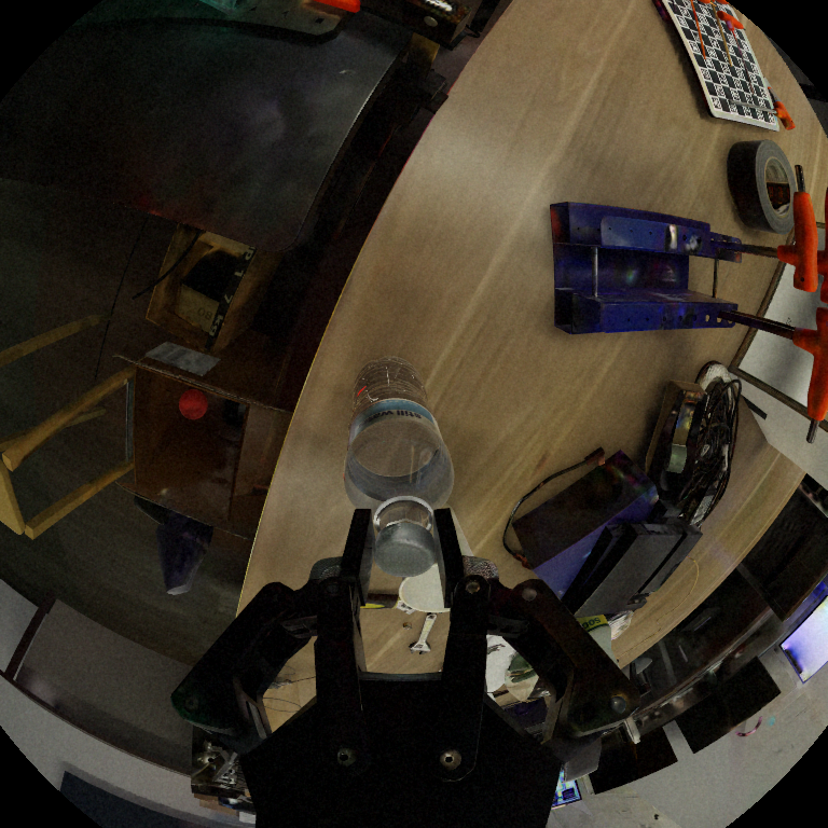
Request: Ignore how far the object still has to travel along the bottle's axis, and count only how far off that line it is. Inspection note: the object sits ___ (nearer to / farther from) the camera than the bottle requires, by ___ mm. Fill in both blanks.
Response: Nearer to, 3.4 mm
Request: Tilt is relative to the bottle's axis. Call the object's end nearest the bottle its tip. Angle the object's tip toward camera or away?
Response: away
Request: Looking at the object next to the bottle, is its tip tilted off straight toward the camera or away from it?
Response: Its tip is tilted off toward the camera.
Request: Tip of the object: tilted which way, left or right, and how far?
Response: 4° to the right
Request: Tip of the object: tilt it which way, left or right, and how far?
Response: 4° to the left
